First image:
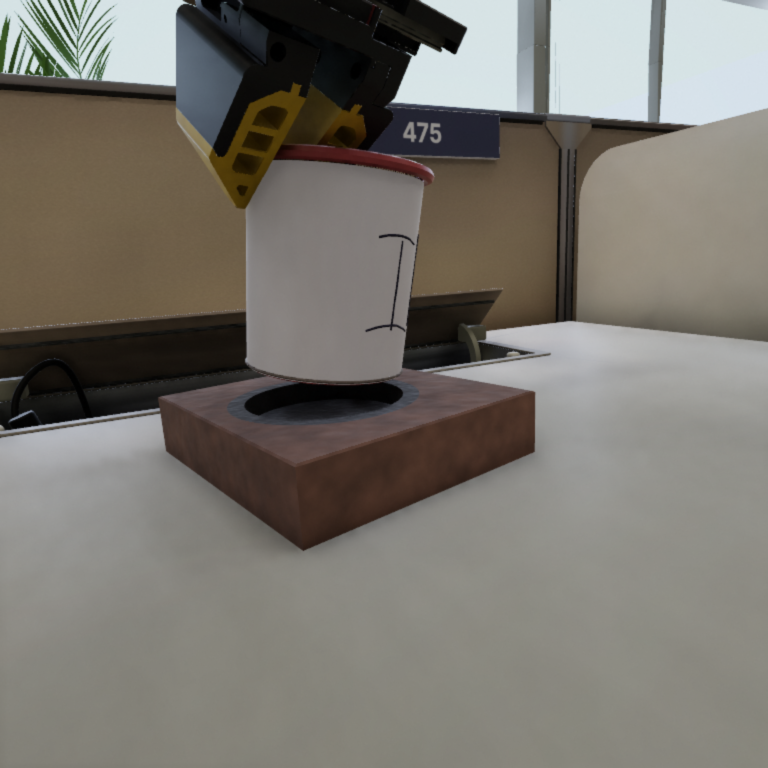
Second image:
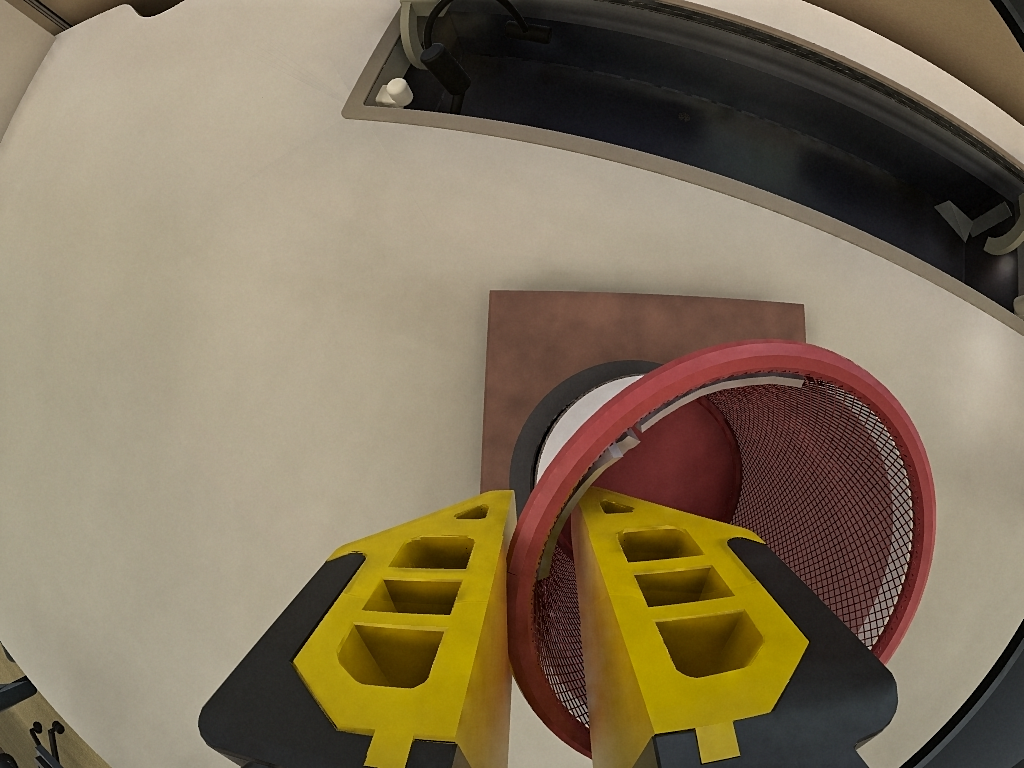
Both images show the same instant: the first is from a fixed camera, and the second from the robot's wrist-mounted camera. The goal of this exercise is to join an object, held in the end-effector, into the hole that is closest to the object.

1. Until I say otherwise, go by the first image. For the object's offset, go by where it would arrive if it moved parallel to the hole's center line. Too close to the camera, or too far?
Too far.

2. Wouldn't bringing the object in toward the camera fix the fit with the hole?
Yes

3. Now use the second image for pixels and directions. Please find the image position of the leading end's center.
(643, 482)

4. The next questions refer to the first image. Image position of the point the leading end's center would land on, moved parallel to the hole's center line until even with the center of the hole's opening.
(327, 395)

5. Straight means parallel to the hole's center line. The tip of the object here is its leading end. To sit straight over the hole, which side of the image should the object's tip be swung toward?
Right

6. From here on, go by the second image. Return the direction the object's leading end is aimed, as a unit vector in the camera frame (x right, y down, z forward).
[0.04, -0.03, 1.00]

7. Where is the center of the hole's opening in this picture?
(631, 482)

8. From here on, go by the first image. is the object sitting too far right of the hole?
yes

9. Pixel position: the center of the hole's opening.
(324, 396)

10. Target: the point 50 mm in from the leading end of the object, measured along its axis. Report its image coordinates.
(331, 268)

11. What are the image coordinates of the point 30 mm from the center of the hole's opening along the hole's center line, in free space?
(320, 339)

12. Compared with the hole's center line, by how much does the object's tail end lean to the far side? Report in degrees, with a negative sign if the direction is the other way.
-2

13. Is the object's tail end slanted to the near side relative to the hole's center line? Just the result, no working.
yes

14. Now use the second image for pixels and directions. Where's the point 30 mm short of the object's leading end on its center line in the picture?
(664, 504)

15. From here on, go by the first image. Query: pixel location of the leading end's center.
(325, 367)

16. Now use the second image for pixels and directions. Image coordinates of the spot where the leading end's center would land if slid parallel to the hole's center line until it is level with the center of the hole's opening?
(638, 478)
